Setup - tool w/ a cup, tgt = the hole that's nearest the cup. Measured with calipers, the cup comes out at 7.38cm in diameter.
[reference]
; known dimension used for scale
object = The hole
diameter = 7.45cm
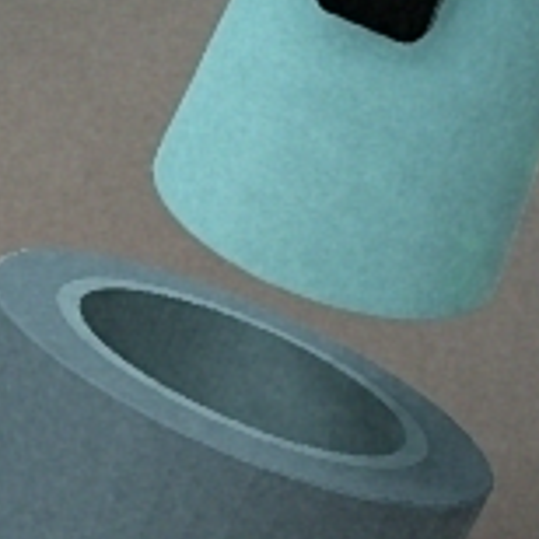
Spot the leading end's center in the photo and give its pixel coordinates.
(325, 219)

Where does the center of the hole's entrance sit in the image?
(242, 368)

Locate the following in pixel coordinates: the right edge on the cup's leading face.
(497, 286)

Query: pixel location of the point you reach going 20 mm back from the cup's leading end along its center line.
(361, 133)

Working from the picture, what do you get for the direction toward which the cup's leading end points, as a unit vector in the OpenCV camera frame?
[-0.24, 0.78, 0.57]

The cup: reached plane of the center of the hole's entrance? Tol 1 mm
no

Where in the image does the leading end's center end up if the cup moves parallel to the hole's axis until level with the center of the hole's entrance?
(252, 379)

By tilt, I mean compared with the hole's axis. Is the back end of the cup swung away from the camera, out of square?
No

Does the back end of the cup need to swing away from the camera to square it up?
Yes

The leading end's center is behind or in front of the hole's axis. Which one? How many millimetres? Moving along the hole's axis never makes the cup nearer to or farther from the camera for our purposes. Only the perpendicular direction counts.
Unclear from this view: somewhere between 9.0 mm in front and 3.0 mm behind. A closer look or another angle would help.

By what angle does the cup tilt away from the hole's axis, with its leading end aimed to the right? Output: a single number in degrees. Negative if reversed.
2
